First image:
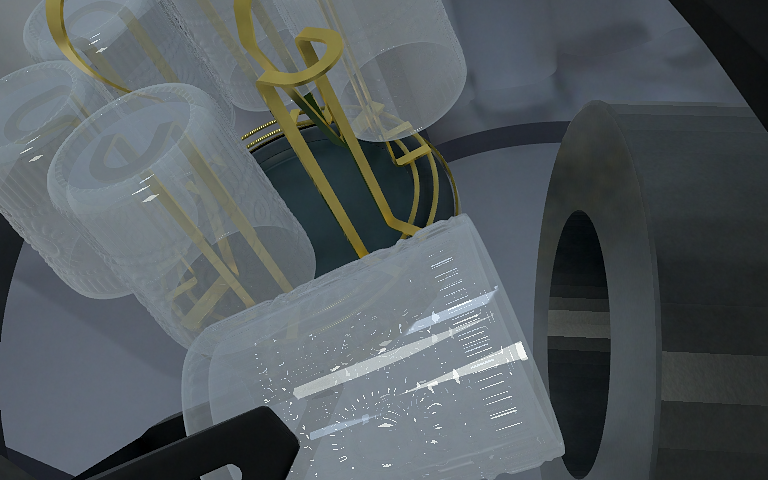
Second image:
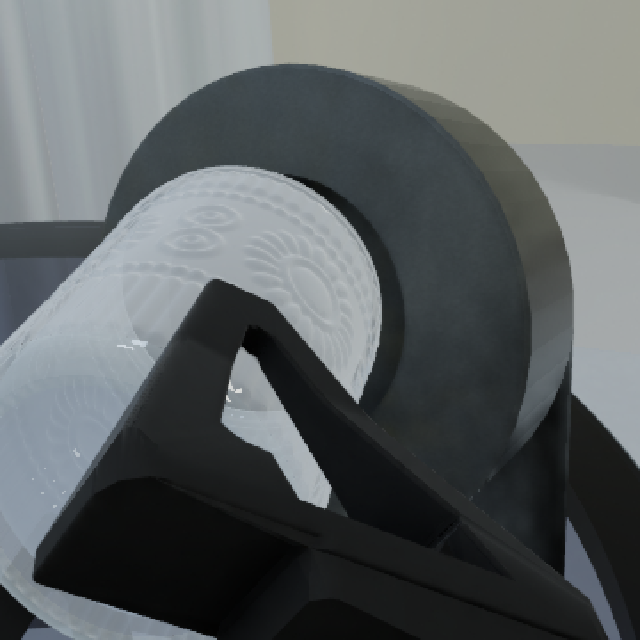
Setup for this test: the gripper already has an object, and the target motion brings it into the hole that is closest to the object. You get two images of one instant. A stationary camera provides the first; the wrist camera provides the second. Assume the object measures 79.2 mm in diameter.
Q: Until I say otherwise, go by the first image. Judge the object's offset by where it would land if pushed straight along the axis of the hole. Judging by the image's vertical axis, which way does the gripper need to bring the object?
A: Down

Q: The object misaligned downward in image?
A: No

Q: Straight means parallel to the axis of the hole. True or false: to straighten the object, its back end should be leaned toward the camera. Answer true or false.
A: true

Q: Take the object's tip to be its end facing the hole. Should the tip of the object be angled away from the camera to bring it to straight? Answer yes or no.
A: yes

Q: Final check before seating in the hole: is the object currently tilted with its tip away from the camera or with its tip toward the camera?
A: It is tilted with its tip 5° toward the camera.

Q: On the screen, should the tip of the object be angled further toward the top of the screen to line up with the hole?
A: No

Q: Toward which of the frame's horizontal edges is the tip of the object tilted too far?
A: Toward the top edge

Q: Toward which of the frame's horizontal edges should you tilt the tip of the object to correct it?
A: Toward the bottom edge

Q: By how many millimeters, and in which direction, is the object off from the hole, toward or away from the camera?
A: 5.6 mm toward the camera

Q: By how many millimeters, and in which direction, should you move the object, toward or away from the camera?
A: 5.6 mm away from the camera
